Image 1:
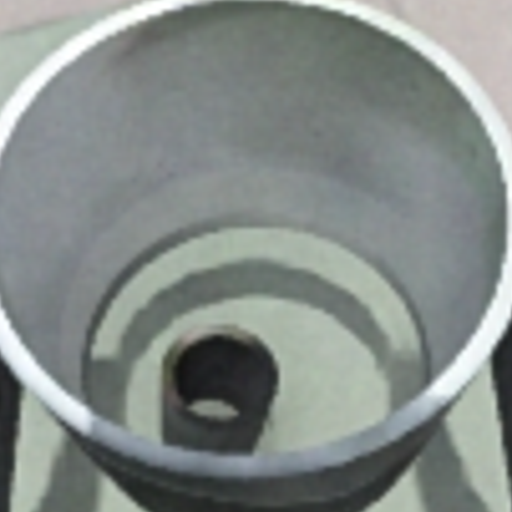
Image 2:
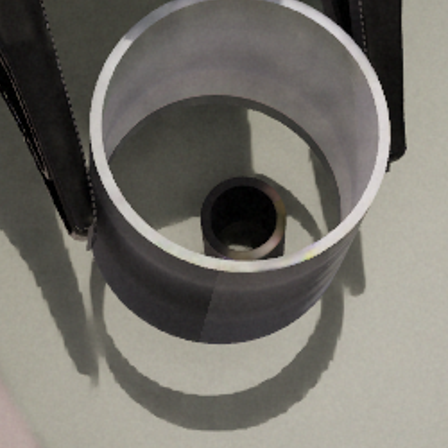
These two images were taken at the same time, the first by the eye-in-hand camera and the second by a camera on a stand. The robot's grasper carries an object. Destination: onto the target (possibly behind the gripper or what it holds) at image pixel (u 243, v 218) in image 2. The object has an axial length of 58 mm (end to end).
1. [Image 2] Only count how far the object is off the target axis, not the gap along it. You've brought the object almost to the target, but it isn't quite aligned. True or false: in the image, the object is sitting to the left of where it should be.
True
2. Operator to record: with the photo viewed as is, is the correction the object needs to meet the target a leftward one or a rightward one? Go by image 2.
Rightward
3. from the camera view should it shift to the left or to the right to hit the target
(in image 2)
to the right
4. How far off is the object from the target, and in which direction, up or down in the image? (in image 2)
0.8 mm down
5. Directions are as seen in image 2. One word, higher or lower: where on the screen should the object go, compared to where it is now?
higher
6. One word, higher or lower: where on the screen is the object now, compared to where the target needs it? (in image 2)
lower
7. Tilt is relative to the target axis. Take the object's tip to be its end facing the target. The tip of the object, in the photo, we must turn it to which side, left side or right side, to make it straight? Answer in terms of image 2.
right
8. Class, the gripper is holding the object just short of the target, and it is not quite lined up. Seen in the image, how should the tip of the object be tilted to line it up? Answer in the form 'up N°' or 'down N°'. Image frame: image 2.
up 4.0°
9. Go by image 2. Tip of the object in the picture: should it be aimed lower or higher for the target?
higher
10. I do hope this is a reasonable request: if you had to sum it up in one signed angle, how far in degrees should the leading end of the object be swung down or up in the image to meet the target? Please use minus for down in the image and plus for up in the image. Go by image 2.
+4.0°
